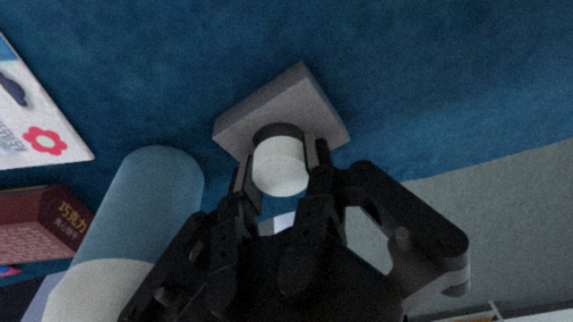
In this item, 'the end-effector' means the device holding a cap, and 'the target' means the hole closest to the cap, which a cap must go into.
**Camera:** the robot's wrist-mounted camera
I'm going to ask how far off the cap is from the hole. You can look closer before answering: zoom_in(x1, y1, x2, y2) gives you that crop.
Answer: zoom_in(220, 80, 350, 210)
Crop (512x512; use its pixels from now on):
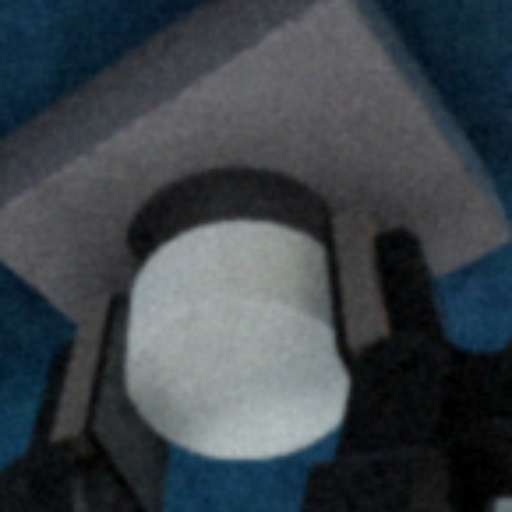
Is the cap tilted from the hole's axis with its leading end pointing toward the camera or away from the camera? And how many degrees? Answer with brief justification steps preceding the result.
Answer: If it were straight, the cap would be seen about 43° from end-on
It's seen about 41° from end-on
Its tail end leans 43 - 41 = 2° toward the camera, so its leading end points away from the camera
=> away, 2°
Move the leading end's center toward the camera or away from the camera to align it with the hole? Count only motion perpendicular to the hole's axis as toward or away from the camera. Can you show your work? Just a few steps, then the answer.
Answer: Leading end at (242, 309), hole at (233, 257)
Gap along the axis ≈ 15.9 mm
Pushed straight in, it lands at (236, 247)
Its miss has a component of 9.1 px toward the camera
Scale that way ≈ 4.41 px/mm
Offset = 9.1 / 4.41 = 2.1 mm
=> away
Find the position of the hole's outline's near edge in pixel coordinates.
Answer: (225, 166)
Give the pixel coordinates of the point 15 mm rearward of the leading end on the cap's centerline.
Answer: (243, 373)
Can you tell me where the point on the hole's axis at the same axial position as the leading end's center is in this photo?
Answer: (239, 318)
